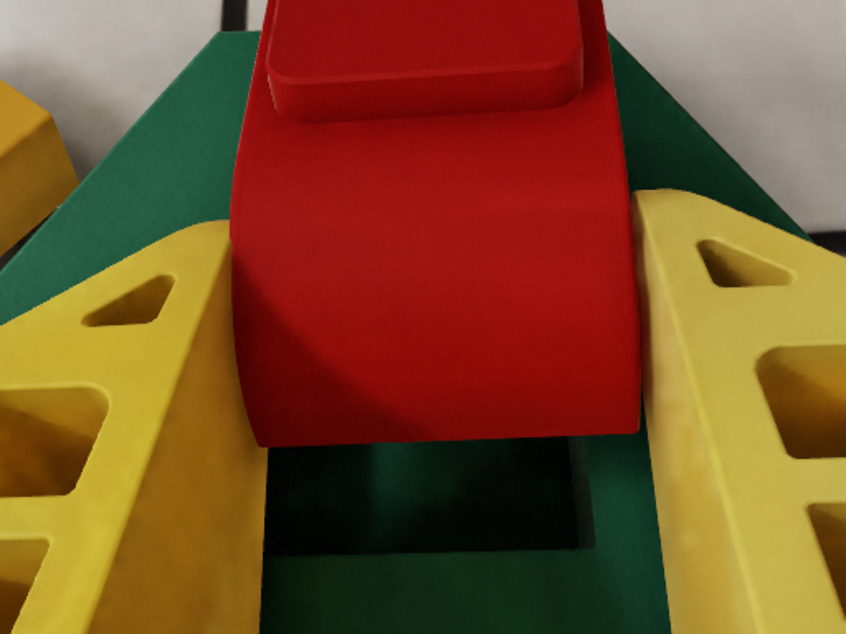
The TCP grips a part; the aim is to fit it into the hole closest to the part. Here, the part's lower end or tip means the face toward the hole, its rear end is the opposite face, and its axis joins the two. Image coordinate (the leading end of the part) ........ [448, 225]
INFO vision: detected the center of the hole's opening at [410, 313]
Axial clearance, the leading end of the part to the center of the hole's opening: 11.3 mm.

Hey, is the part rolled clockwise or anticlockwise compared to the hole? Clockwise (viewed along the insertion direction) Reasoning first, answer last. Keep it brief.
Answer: Across its lower end, its midline runs from [287, 233] to [612, 216]
Matched to the hole, that would run from [286, 237] to [612, 212]
So it's rolled about 2° clockwise
=> Clockwise

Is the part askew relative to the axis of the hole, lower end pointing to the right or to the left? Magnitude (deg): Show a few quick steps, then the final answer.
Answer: Lower end at [448, 225]
20 mm back along its center line: [427, 69]
If it were straight, that would be at [445, 91]
The difference has a component of 17.5 px to the left
At about 11.67 px/mm, that's 17.5 / 11.67 = 1.5 mm
Its rear end leans asin(1.5 / 20) = 4° that way, so its lower end points to the right
=> Right, 4°

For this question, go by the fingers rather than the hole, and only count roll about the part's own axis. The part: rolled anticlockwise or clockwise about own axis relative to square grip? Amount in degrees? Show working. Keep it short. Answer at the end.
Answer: Across its lower end, its midline runs from [287, 233] to [612, 216]
Square in the fingers, that would run from [287, 234] to [612, 215]
So it's rolled about 0°
=> 0°

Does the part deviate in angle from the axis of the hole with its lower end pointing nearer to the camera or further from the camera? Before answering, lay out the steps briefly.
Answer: Lower end at [448, 225]
20 mm back along its center line: [427, 69]
If it were straight, that would be at [445, 91]
The difference has a component of 25.1 px further from the camera
At about 8.78 px/mm, that's 25.1 / 8.78 = 2.9 mm
Its rear end leans asin(2.9 / 20) = 8° that way, so its lower end points nearer to the camera
=> Nearer

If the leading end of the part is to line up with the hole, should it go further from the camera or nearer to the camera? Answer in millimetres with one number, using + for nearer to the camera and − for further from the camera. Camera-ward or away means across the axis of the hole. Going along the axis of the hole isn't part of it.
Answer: +3.0

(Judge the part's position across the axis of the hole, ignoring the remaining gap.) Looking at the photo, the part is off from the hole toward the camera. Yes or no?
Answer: No

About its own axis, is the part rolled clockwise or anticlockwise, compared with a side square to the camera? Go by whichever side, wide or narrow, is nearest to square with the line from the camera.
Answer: Clockwise
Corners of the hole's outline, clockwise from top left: [267, 132], [550, 124], [596, 548], [229, 557]
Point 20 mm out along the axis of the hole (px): [403, 200]
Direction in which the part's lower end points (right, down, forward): [0.10, 0.75, 0.65]
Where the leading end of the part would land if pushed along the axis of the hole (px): [448, 286]
